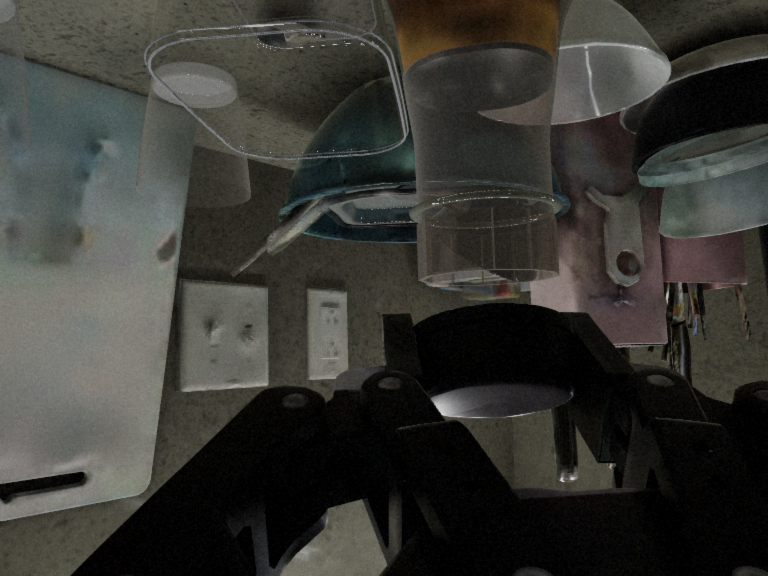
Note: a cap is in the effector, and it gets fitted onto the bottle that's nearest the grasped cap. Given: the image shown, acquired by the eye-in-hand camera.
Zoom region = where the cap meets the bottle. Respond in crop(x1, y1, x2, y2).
crop(330, 190, 600, 460)
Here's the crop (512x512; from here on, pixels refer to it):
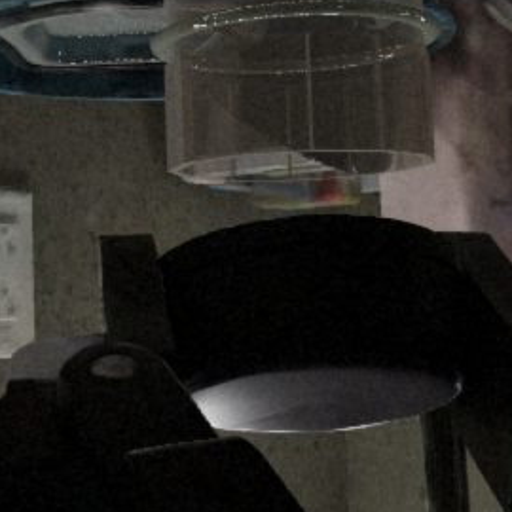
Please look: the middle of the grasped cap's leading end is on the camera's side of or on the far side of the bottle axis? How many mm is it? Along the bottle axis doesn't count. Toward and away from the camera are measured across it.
Hard to tell from this view: somewhere between 2.0 mm to the camera's side and 8.0 mm to the far side. I'd look again from closer, or from another side.
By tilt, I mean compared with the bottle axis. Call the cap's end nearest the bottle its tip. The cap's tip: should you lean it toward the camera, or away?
toward
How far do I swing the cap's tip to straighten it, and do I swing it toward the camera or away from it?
18.2°, toward the camera
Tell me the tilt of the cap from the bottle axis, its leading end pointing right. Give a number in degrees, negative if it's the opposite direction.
-3.0
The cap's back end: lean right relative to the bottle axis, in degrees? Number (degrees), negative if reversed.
+3.0
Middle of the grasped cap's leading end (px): (299, 272)
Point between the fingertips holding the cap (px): (285, 297)
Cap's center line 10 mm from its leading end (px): (306, 344)
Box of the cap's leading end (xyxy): [147, 212, 458, 319]
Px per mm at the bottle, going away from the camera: 0.8
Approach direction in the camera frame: [-0.02, -0.99, 0.10]
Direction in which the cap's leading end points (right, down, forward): [-0.02, -0.91, 0.41]
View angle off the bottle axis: 83.6°
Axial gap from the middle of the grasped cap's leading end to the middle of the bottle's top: 14.1 mm
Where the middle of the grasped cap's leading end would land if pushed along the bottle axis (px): (295, 167)
